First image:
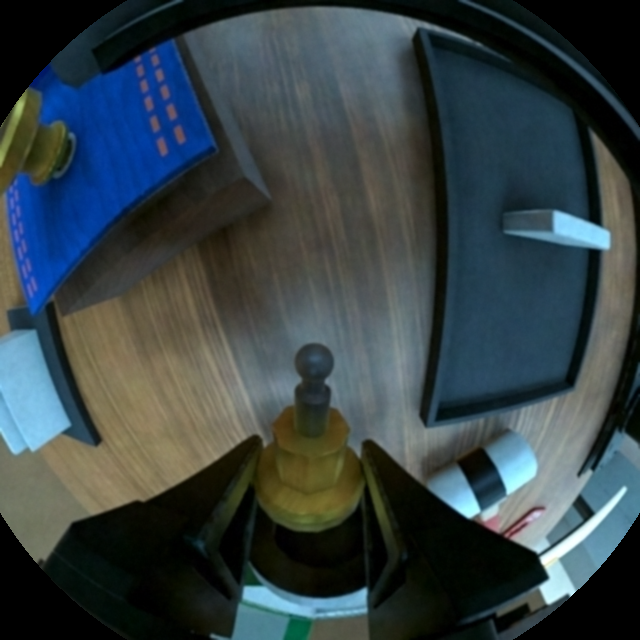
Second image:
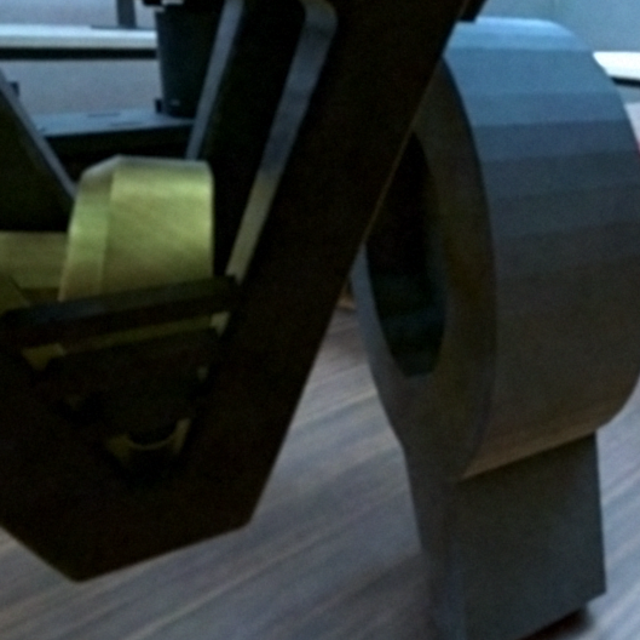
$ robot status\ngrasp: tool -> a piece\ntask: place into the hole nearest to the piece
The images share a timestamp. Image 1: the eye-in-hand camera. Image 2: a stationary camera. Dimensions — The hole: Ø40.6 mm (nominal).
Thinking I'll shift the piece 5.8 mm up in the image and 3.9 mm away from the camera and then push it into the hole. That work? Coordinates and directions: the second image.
No. Tilt the piece's rear end 8° down in the image and 3° away from the camera, pivoting on its leading end. Then make that move, and push it straight in.
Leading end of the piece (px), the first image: (308, 484)
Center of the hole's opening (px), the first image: (321, 526)
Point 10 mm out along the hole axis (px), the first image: (322, 515)
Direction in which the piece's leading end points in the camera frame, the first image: [-0.05, 0.90, 0.42]
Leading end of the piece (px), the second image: (192, 320)
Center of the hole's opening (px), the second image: (397, 244)
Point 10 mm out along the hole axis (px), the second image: (327, 254)
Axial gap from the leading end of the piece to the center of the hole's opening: 26.8 mm
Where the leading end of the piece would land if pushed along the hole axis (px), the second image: (409, 282)
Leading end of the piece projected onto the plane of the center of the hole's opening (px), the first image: (307, 518)
